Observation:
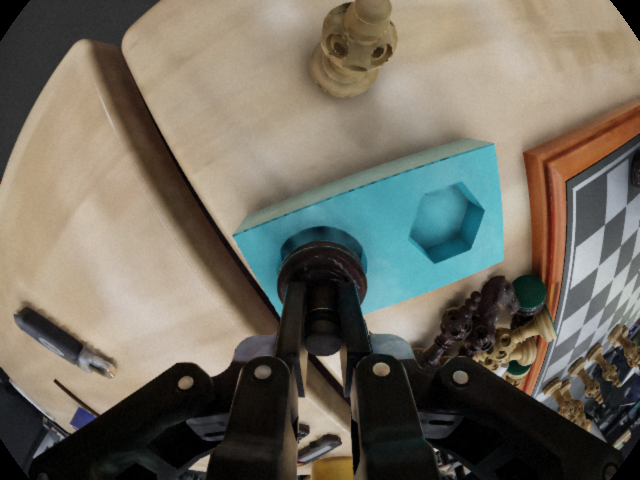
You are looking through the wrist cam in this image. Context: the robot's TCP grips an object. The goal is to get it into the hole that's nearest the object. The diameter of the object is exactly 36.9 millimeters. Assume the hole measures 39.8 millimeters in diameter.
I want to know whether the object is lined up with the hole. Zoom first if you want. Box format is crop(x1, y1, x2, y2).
crop(200, 170, 390, 360)
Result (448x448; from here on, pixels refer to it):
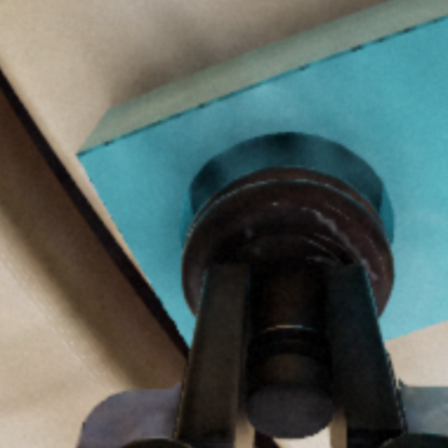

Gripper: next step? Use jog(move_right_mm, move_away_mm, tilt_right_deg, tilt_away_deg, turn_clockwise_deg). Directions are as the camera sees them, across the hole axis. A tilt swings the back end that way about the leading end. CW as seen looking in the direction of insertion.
jog(0.1, -2.5, 0, 0, 0)

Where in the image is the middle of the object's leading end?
[287, 253]

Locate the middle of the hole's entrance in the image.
[287, 234]

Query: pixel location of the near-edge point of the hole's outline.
[284, 132]

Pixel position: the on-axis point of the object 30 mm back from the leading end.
[288, 370]

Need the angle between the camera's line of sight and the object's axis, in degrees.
33.5 degrees

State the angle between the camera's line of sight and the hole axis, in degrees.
31.8 degrees

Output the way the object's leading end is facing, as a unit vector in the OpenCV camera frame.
[0.00, -0.43, 0.90]

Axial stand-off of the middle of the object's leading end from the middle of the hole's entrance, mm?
2.4 mm

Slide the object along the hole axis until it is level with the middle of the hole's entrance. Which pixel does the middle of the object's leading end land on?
[287, 246]

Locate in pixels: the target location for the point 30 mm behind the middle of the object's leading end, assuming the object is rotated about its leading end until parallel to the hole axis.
[289, 370]
